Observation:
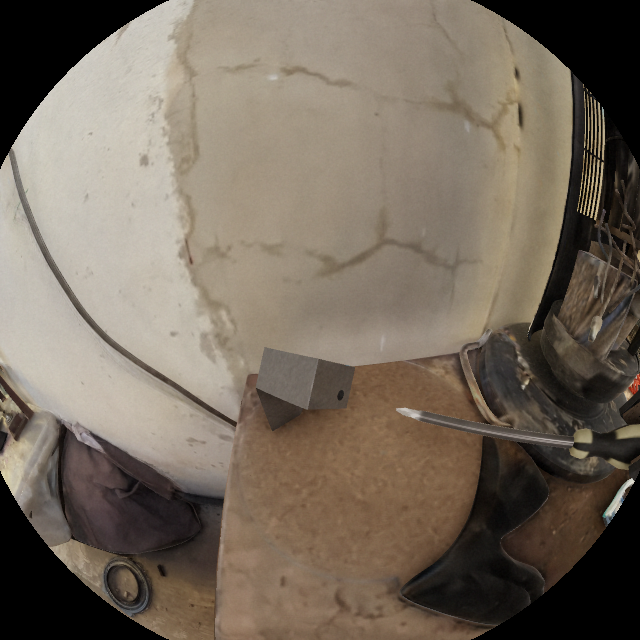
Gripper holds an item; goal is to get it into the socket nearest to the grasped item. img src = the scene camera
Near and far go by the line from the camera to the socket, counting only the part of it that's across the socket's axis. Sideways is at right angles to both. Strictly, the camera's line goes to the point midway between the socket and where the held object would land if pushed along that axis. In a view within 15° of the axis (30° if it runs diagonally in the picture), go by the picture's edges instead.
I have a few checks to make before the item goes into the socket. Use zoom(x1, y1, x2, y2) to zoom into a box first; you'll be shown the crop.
zoom(310, 330, 470, 490)
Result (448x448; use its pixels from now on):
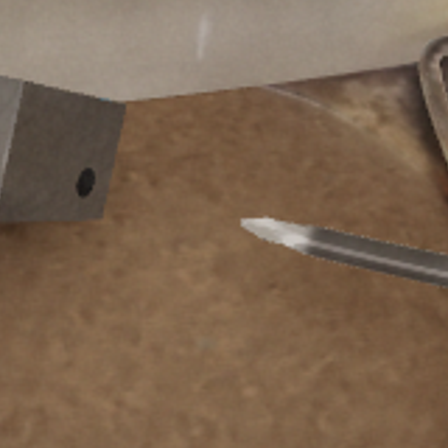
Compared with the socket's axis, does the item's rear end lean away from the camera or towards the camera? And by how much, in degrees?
Away, 0.9 degrees
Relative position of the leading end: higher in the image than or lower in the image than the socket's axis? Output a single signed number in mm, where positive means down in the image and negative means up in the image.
-0.3
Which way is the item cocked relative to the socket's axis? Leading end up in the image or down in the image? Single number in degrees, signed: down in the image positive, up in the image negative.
-1.3
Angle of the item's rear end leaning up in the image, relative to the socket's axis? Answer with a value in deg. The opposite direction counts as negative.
-1.3
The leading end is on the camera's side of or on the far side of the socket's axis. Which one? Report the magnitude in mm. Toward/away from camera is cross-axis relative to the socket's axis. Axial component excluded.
Camera's side, 2.0 mm
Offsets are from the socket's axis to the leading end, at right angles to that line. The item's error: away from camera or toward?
Toward the camera.
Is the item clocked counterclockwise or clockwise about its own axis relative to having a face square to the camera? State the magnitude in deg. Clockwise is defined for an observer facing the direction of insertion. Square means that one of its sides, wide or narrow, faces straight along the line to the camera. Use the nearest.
Can't tell exactly from this view: somewhere between 8.0 degrees clockwise and 36.0 degrees counterclockwise. A closer look or another angle would help.
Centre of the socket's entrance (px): (85, 182)
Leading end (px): (241, 222)
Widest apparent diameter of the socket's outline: 31 px
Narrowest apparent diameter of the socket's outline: 17 px
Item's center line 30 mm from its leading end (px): (399, 261)
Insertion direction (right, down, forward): [-0.75, -0.05, 0.66]
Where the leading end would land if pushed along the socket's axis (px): (81, 180)
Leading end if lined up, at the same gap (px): (245, 224)
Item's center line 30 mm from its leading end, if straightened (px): (400, 256)
